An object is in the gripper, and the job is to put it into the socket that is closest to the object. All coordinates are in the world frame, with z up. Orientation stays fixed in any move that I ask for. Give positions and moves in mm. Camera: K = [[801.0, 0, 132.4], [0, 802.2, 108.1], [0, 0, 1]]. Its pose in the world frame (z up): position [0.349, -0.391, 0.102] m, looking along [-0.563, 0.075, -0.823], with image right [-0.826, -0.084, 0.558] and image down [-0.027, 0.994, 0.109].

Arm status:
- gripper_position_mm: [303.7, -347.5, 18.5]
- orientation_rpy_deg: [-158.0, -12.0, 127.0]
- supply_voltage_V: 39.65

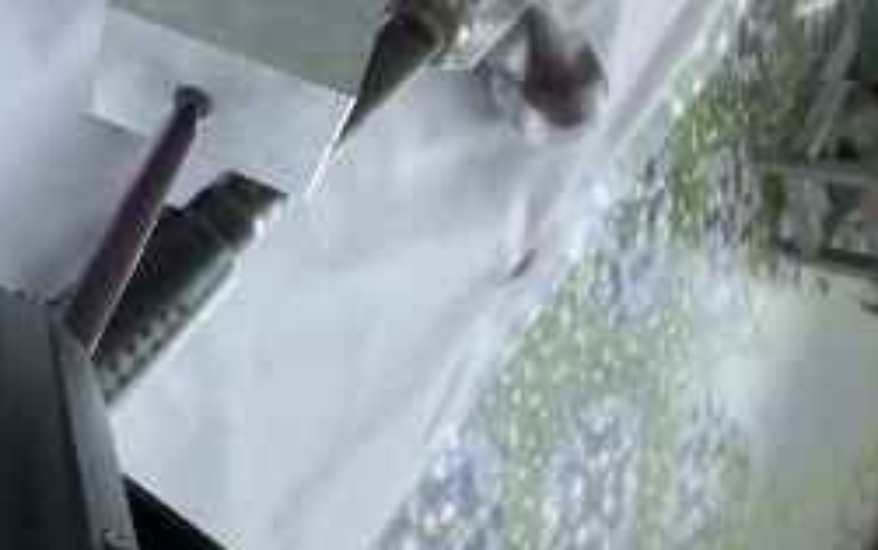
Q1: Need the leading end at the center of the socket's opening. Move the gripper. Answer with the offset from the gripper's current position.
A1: [-0.7, -0.8, -0.3]
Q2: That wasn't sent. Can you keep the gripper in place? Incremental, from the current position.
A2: [0.0, 0.0, 0.0]
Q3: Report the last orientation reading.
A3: [-158.0, -12.0, 127.0]
